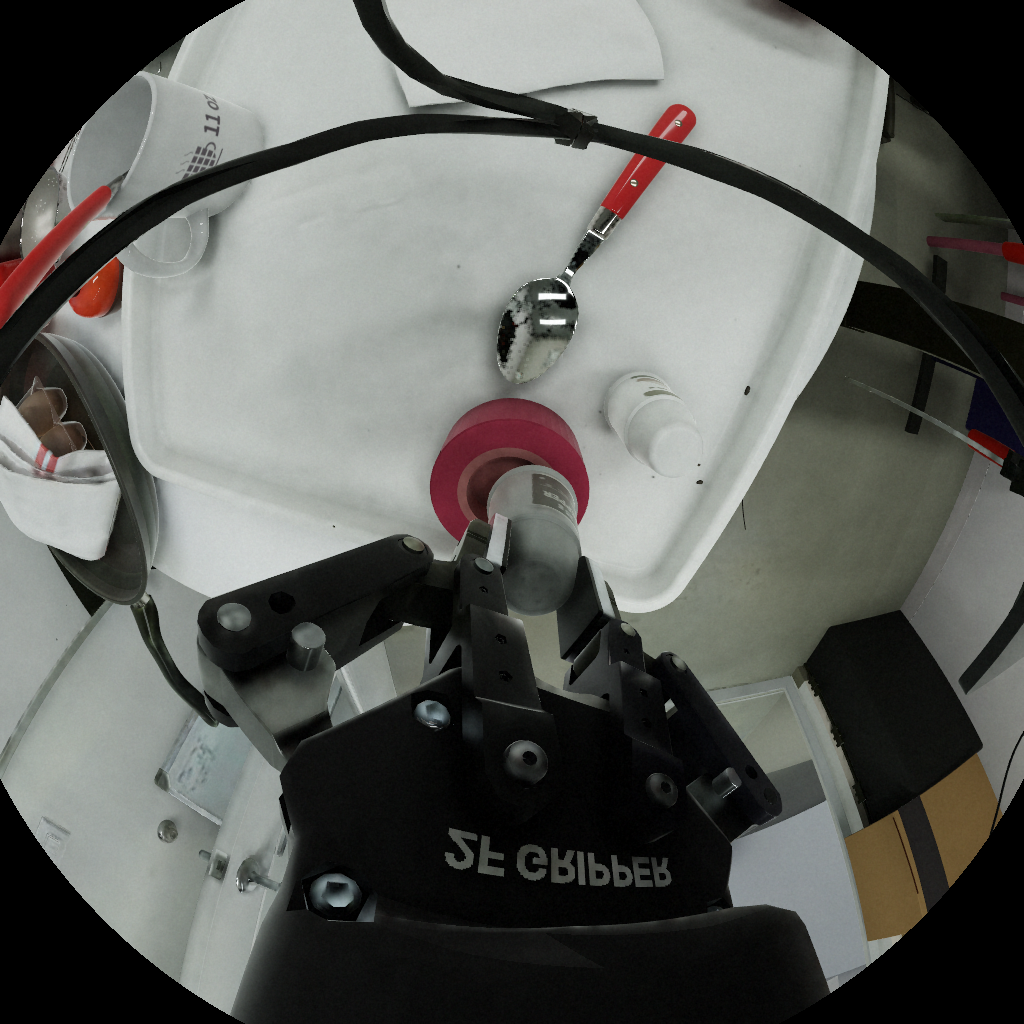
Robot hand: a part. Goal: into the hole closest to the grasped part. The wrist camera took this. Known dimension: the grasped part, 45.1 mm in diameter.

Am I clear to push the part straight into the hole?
No. Swing the part's rear end 10.0° farther from the camera, pivoting on its leading end. Shift the part 12.2 mm left and 2.9 mm farther from the camera. Then push it straight in.
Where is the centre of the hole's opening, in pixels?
(509, 495)
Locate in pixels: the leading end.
(532, 507)
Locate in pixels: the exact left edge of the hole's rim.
(466, 494)
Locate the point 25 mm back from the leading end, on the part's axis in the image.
(532, 528)
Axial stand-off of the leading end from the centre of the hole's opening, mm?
16.5 mm
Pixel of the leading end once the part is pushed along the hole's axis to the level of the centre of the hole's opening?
(531, 491)
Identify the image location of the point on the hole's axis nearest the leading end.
(507, 512)
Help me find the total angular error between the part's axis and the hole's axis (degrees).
10.1
